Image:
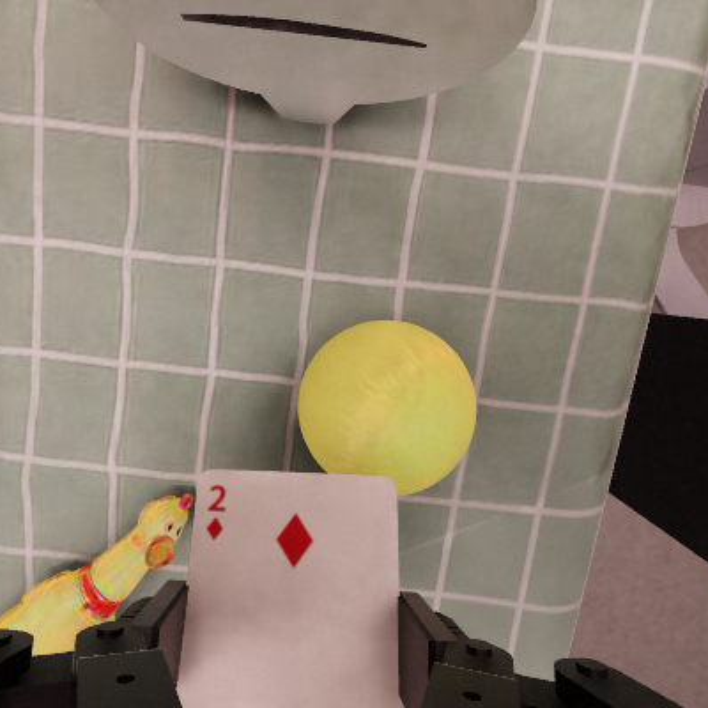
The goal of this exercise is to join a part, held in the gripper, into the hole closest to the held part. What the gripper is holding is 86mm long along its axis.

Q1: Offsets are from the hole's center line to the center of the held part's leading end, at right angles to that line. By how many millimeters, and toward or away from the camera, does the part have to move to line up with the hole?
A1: 2 mm toward the camera.
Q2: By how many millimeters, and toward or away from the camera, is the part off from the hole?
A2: 2 mm away from the camera.
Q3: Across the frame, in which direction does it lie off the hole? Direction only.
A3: right
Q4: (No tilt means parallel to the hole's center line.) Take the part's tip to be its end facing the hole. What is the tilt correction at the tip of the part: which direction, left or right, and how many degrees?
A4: Right, 3°
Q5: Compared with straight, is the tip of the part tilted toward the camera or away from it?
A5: The tip is tilted 29° away from the camera.
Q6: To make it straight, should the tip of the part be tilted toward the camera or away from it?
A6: The tip should be tilted 29° toward the camera.
